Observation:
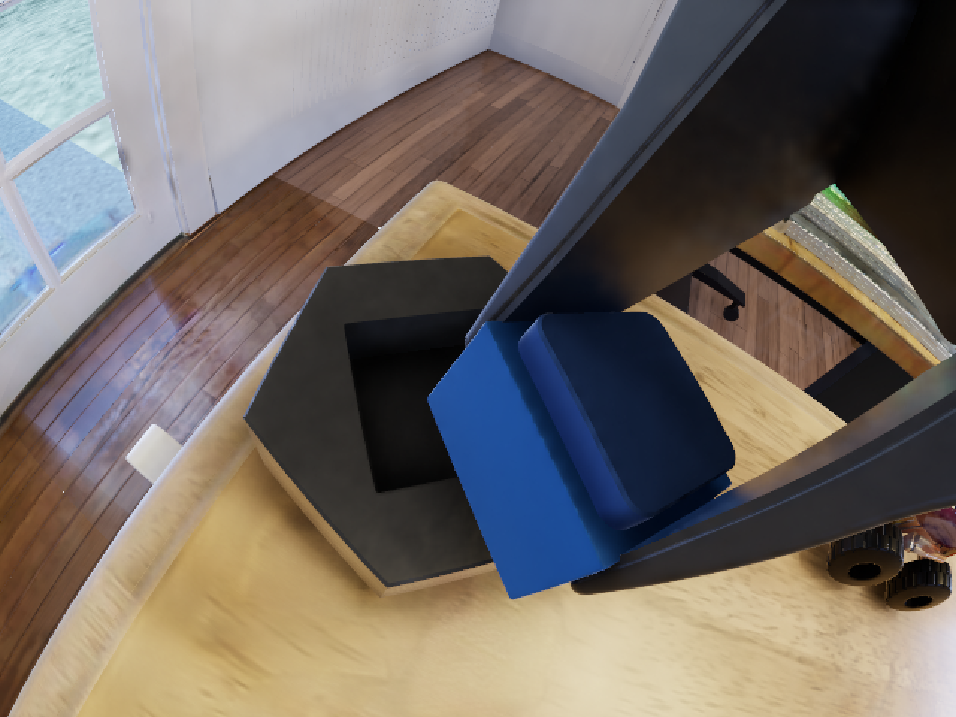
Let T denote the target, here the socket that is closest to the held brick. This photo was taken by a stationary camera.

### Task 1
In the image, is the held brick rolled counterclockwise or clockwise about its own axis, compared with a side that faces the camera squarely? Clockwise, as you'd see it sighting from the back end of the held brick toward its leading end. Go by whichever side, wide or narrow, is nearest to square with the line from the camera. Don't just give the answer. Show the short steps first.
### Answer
Across its leading end, its midline runs from (506, 384) to (589, 561)
Square to the camera, that would run from (491, 389) to (603, 551)
So it's rolled about 13° clockwise
Answer: clockwise
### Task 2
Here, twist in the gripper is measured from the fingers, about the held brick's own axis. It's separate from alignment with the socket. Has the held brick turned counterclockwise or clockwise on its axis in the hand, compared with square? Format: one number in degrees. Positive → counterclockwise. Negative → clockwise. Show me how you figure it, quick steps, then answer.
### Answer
Across its leading end, its midline runs from (506, 384) to (589, 561)
Square in the fingers, that would run from (506, 384) to (590, 561)
So it's rolled about 0°
Answer: 0
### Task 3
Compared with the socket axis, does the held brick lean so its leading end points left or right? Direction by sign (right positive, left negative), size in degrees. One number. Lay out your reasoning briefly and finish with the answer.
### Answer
Leading end at (547, 470)
20 mm back along its center line: (631, 409)
If it were straight, that would be at (604, 416)
The difference has a component of 31.3 px right
At about 6.74 px/mm, that's 31.3 / 6.74 = 4.6 mm
Its back end leans asin(4.6 / 20) = 13° that way, so its leading end points left
Answer: -13
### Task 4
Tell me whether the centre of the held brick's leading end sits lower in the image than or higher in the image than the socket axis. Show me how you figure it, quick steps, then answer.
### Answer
Leading end at (547, 470), socket at (448, 387)
Gap along the axis ≈ 13.7 mm
Pushed straight in, it lands at (520, 494)
Its miss has a component of 100.6 px down in the image
Scale that way ≈ 4.83 px/mm
Offset = 100.6 / 4.83 = 20.8 mm
Answer: lower
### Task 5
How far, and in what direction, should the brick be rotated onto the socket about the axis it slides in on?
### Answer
7 degrees clockwise
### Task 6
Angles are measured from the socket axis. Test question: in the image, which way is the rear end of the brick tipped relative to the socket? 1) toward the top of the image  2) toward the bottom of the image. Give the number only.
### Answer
1
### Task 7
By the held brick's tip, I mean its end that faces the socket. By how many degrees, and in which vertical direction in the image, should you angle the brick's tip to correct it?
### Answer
5° up
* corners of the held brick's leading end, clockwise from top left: (424, 396), (571, 375), (648, 528), (510, 600)
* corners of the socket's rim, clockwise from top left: (343, 322), (503, 306), (560, 454), (376, 493)
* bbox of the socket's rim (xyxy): [343, 306, 560, 493]
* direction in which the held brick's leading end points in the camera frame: [-0.45, 0.56, 0.70]
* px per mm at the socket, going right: 5.0
